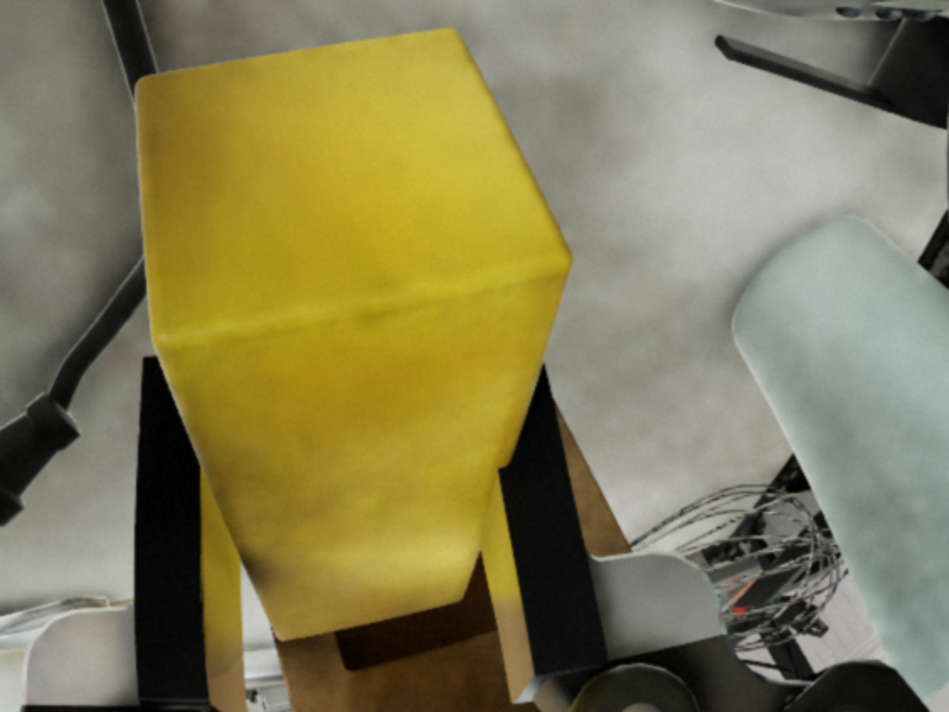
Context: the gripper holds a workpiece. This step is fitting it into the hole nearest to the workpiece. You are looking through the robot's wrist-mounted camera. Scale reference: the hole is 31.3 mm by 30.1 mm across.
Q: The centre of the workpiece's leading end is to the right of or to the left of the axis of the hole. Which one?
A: left
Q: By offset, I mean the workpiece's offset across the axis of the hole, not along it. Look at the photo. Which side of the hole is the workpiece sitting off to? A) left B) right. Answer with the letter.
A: A
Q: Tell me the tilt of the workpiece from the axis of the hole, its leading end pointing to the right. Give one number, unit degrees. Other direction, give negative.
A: -1
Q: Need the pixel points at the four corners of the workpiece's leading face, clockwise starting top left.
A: (245, 482), (417, 447), (465, 601), (277, 643)
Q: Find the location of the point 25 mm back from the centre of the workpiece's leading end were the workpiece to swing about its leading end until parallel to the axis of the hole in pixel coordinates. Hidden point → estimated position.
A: (343, 458)
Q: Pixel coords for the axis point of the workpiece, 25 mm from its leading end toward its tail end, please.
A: (347, 478)
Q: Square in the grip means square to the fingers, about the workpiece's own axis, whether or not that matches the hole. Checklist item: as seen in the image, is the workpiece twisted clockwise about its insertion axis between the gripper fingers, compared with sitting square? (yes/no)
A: No
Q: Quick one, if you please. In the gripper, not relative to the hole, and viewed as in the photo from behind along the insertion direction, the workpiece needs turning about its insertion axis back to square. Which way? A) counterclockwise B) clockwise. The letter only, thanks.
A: B
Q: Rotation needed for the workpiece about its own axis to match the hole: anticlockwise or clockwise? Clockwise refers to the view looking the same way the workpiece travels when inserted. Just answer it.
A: anticlockwise
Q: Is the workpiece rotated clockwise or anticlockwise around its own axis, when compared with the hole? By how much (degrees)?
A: 2° clockwise
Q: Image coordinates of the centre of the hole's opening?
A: (416, 562)
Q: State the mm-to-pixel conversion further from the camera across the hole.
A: 5.5
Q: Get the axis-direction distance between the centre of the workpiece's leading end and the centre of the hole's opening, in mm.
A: 8
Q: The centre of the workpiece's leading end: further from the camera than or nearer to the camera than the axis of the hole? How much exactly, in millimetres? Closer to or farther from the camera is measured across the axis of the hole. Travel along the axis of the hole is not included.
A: 0 mm
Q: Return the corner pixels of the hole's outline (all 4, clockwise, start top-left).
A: (299, 508), (476, 463), (542, 615), (345, 673)
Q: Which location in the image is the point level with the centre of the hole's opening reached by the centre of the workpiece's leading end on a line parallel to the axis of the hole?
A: (353, 563)
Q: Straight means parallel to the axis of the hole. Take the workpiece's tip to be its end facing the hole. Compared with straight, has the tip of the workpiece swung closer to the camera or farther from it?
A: farther
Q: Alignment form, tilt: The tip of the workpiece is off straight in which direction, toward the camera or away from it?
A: The tip is off straight by 7° away from the camera.
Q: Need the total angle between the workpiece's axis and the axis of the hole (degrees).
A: 7
